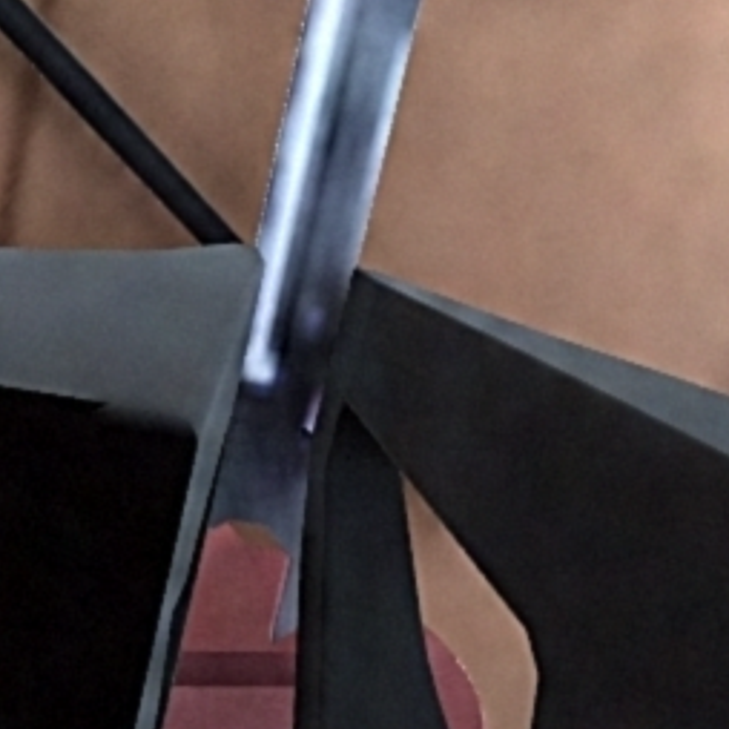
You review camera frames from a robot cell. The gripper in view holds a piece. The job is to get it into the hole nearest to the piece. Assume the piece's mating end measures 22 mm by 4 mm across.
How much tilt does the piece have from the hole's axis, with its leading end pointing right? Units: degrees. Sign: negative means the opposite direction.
-1
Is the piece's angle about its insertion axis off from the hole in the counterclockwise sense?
No.
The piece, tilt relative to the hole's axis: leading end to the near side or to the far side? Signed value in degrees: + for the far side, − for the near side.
6
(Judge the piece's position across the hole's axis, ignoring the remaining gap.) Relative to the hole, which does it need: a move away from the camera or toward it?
toward
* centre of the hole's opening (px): [216, 668]
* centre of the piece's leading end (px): [221, 628]
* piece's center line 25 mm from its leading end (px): [267, 426]
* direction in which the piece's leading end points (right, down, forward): [-0.21, 0.89, 0.41]
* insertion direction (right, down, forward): [-0.19, 0.93, 0.32]
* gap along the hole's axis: 2.9 mm
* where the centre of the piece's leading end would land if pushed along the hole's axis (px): [217, 650]
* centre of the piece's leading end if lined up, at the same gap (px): [220, 646]
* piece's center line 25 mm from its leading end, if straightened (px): [263, 414]
